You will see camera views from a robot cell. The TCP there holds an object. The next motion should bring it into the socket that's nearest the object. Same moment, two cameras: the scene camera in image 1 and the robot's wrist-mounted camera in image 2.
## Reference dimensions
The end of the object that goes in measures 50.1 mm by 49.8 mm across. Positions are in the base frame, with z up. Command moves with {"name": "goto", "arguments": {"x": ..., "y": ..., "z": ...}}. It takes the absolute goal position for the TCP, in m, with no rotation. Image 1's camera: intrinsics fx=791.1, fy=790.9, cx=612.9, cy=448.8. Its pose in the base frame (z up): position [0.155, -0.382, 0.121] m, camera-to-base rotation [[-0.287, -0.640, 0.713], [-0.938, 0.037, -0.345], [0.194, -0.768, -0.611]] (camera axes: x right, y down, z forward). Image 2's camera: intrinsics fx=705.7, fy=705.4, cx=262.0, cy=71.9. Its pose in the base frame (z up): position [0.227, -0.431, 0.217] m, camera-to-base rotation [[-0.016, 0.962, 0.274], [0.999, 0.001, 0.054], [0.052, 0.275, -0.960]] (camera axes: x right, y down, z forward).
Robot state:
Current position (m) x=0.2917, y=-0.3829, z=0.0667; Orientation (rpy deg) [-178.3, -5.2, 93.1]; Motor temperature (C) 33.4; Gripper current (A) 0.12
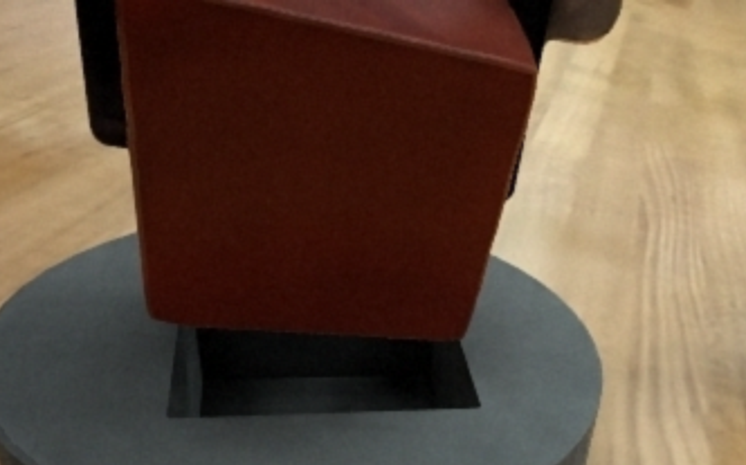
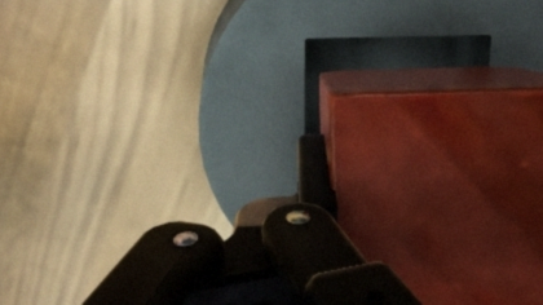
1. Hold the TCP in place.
{"name": "goto", "arguments": {"x": 0.2917, "y": -0.3829, "z": 0.0667}}
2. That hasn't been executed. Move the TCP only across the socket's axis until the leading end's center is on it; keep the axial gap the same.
{"name": "goto", "arguments": {"x": 0.2873, "y": -0.3851, "z": 0.0667}}
